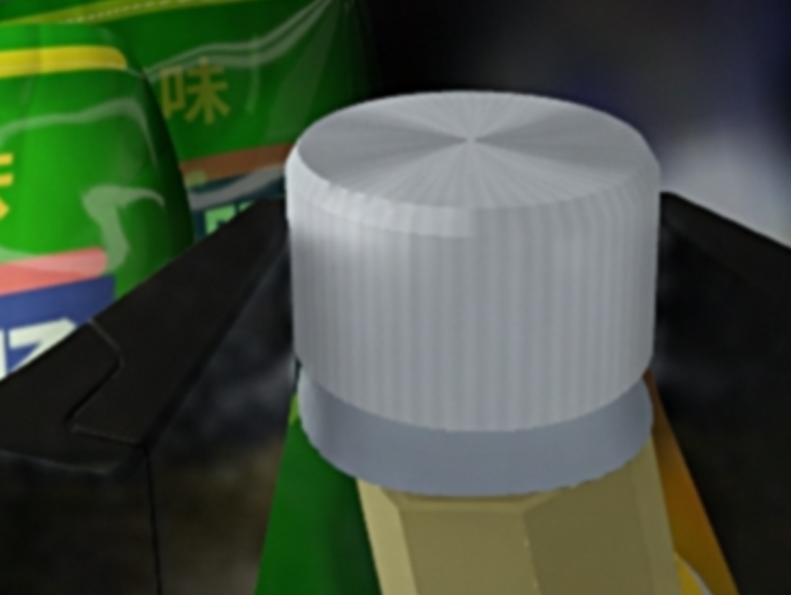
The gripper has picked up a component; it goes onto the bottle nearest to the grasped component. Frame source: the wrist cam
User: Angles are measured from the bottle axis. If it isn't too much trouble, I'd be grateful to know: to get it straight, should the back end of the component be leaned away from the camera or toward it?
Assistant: Away
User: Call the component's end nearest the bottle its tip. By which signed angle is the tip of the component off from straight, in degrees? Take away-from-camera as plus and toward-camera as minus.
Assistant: +7°
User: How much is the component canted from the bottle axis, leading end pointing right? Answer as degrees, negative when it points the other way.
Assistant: -11
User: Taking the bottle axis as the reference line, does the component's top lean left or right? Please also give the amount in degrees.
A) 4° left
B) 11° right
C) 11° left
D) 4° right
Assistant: B
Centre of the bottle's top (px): [498, 425]
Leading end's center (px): [470, 380]
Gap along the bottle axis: 6 mm
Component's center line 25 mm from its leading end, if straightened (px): [421, 150]
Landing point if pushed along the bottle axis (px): [480, 430]
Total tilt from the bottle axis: 13°
